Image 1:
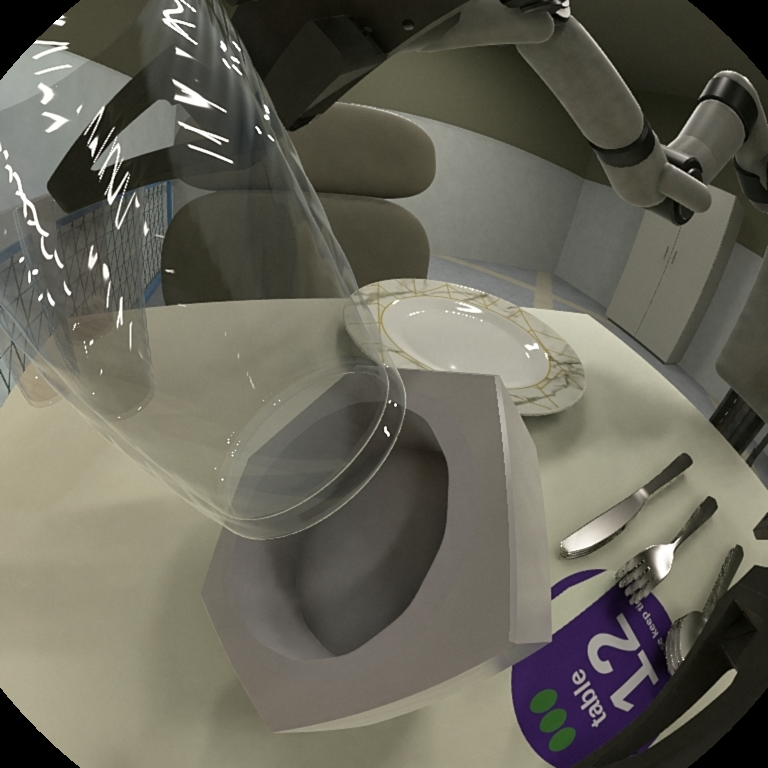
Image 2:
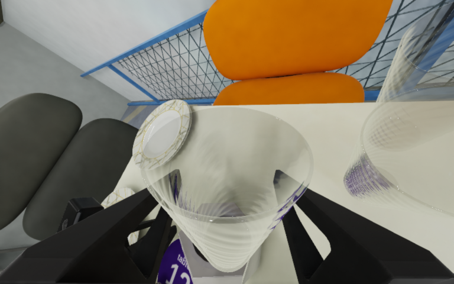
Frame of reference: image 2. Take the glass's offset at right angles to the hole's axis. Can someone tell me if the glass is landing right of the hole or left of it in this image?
It's landing right of it.

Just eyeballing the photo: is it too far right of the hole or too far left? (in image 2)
It's too far right.

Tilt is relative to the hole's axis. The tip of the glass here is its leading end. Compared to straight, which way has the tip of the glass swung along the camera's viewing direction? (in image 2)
Away from the camera

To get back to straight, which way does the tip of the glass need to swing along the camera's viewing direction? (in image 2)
Toward the camera

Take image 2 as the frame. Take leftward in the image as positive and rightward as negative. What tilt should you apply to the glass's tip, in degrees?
2°

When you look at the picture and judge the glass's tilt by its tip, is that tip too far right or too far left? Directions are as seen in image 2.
The tip is too far right.

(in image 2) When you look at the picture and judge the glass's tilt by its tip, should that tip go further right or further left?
The tip should go further left.

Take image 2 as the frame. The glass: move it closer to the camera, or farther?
Farther
